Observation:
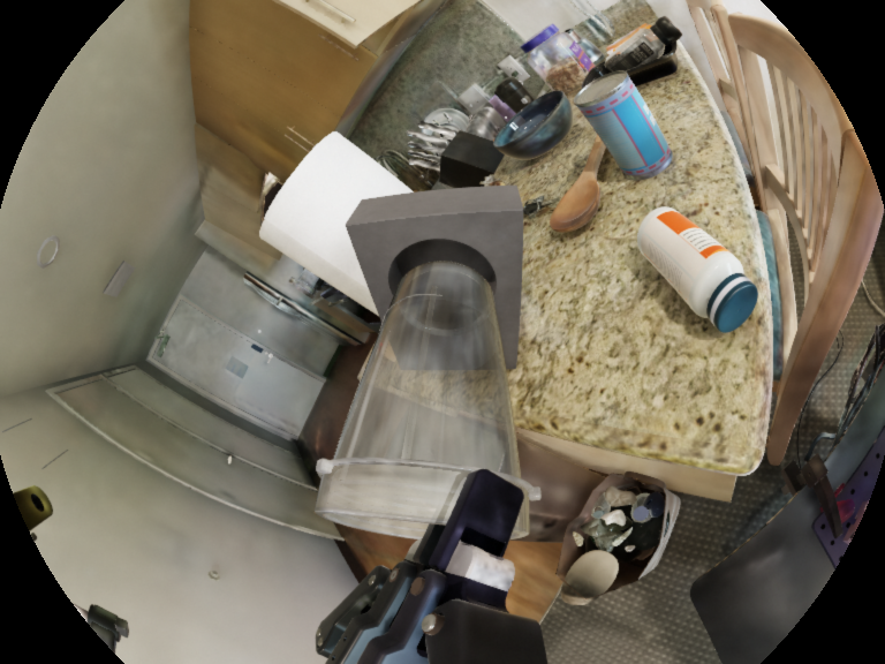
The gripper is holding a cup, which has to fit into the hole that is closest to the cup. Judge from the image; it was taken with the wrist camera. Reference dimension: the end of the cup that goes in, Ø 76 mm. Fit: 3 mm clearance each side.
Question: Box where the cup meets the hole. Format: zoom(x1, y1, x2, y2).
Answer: zoom(80, 140, 600, 660)
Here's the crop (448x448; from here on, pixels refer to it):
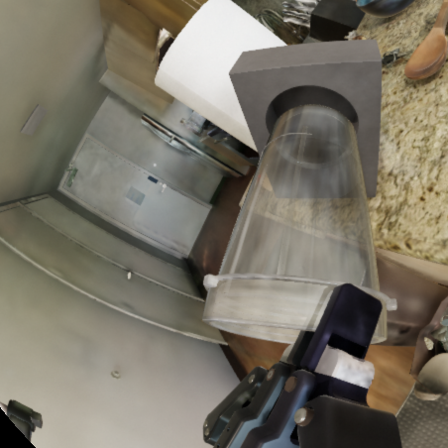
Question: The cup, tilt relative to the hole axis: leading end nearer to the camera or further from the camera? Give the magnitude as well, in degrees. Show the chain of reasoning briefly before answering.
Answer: Leading end at (314, 136)
50 mm back along its center line: (309, 182)
If it were straight, that would be at (308, 183)
The difference has a component of 0.3 px nearer to the camera
At about 0.83 px/mm, that's 0.3 / 0.83 = 0.4 mm
Its tail end leans asin(0.4 / 50) = 0° that way
Answer: 0°
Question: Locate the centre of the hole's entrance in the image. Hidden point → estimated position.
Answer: (311, 125)
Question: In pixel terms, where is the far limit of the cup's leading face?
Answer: (310, 163)
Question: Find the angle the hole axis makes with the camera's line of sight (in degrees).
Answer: 41°
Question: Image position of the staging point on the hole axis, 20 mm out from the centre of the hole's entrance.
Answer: (309, 141)
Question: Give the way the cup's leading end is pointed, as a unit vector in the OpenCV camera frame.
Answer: [0.07, -0.75, 0.66]
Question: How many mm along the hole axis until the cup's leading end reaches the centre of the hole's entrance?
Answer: 10.3 mm
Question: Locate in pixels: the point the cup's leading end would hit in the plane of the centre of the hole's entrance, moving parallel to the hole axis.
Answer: (315, 128)
